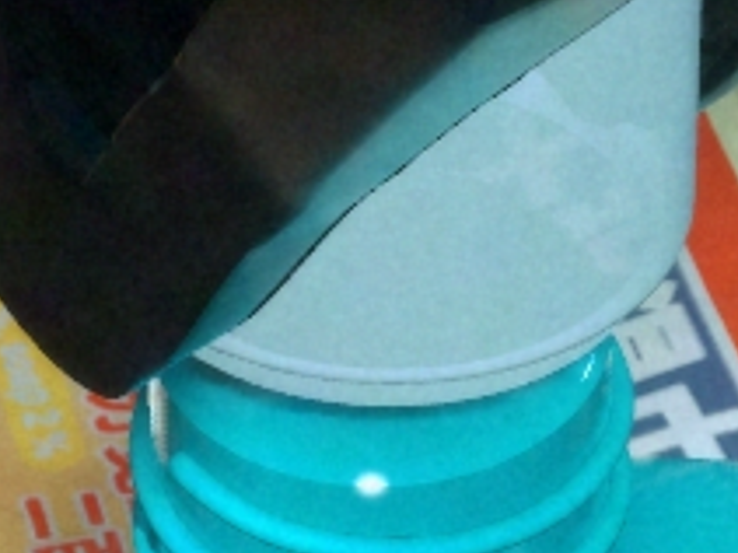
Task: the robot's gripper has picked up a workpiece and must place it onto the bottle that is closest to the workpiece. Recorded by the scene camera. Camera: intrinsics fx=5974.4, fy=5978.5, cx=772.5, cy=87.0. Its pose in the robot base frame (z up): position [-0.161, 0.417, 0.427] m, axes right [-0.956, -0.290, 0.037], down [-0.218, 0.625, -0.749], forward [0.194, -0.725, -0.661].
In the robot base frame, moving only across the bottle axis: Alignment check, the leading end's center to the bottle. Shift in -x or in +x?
-x
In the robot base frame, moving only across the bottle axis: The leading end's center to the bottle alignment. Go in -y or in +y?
+y
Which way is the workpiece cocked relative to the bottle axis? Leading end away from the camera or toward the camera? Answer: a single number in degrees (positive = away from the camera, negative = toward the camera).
-5
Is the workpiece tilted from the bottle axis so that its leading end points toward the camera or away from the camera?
toward
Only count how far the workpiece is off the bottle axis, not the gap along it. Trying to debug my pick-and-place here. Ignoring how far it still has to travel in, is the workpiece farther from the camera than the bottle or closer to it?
Farther
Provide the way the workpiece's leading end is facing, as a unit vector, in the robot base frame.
[0.00, 0.10, -0.99]
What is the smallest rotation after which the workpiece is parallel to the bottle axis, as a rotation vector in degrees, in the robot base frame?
[-6, 0, 0]
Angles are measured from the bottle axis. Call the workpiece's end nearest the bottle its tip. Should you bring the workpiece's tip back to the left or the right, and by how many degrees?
The right, 2°
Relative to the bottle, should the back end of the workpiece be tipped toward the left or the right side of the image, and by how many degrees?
Toward the left side, 2 degrees
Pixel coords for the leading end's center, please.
(384, 237)
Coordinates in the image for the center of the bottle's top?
(380, 307)
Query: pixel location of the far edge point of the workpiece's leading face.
(382, 81)
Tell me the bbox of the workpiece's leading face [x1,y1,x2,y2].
[117, 81, 650, 405]
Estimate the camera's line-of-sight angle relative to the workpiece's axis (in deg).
53°
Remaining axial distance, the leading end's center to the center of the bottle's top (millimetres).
3 mm
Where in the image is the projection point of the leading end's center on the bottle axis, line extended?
(379, 269)
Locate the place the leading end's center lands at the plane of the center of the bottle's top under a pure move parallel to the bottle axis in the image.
(384, 276)
